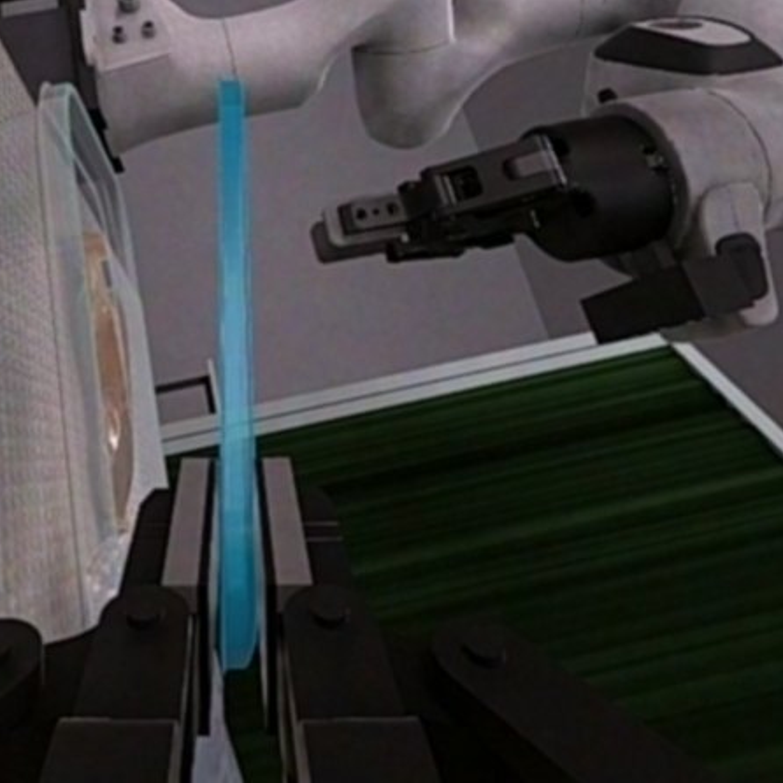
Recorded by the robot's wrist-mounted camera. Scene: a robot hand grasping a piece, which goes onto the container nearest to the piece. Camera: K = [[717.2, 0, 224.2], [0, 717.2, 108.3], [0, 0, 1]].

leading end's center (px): [220, 355]
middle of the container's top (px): [131, 373]
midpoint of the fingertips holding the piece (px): [235, 529]
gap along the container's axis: 24.8 mm
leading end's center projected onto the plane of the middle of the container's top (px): [136, 373]
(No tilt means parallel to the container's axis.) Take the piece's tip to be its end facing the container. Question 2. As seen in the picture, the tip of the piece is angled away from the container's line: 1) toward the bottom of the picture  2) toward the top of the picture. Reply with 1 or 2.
2
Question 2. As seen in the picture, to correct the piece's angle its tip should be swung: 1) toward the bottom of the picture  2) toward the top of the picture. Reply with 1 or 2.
1
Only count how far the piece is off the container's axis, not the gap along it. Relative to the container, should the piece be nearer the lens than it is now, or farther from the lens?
Nearer
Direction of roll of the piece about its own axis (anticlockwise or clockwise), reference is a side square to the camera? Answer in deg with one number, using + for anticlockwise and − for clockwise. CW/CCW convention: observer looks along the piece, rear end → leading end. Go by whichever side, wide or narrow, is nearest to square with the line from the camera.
-22
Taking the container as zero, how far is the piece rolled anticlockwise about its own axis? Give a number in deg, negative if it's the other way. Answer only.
-17
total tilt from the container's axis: 11 deg
